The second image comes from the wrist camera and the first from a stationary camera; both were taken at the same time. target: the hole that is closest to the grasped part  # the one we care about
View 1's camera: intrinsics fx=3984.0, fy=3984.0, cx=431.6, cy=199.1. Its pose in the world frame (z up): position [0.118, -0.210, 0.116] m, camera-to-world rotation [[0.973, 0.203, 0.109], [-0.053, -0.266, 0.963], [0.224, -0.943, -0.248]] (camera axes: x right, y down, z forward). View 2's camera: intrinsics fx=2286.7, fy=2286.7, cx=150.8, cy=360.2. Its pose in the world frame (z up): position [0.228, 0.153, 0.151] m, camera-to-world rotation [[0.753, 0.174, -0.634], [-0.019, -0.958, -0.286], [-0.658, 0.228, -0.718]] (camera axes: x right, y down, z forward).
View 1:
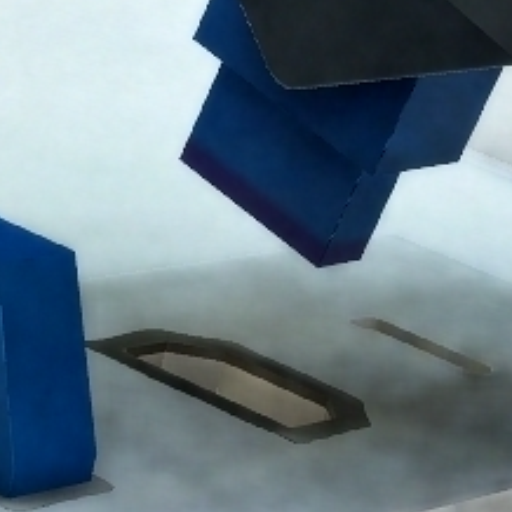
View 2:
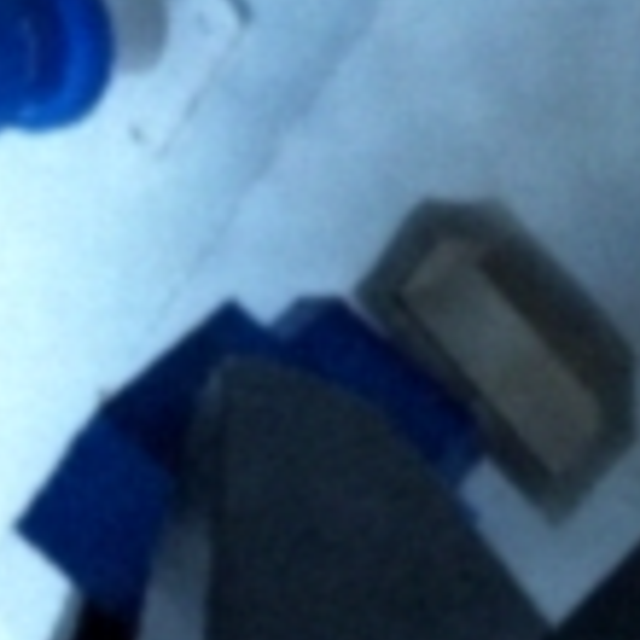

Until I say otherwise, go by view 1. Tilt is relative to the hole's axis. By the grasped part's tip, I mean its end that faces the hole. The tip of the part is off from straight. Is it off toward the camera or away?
away
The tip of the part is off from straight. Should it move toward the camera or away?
toward
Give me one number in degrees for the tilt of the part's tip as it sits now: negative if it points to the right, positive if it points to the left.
+11°
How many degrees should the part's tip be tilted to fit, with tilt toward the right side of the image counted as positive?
11°
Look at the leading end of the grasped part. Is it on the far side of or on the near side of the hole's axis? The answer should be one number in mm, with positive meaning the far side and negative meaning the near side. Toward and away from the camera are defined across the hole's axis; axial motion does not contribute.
0.0
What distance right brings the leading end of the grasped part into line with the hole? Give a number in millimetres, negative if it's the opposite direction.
0.3
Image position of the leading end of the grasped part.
[276, 207]
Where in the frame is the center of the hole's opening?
[240, 381]
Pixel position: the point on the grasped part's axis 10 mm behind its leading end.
[323, 105]
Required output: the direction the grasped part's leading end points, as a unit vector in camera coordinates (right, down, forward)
[-0.39, 0.83, 0.39]
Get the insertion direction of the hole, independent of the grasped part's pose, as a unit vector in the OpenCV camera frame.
[-0.22, 0.94, 0.25]
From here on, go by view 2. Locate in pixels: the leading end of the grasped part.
[378, 392]
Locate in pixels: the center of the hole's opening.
[505, 344]
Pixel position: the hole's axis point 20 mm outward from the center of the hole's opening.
[339, 411]
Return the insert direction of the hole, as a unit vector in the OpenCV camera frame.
[0.66, -0.23, 0.72]
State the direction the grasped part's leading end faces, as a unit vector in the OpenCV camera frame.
[0.50, -0.42, 0.76]
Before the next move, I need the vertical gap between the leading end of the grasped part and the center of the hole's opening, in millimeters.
15.3 mm
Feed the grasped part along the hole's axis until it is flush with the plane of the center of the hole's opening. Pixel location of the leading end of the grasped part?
[501, 342]
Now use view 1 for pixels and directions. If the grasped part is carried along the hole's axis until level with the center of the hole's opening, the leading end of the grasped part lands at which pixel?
[237, 380]
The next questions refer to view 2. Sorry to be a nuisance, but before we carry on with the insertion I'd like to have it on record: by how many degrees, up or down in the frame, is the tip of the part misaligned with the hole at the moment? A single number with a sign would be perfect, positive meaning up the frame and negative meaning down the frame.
+14°
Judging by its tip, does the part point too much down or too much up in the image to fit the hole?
up
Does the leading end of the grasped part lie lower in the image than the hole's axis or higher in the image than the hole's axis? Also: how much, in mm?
Higher, 0.2 mm
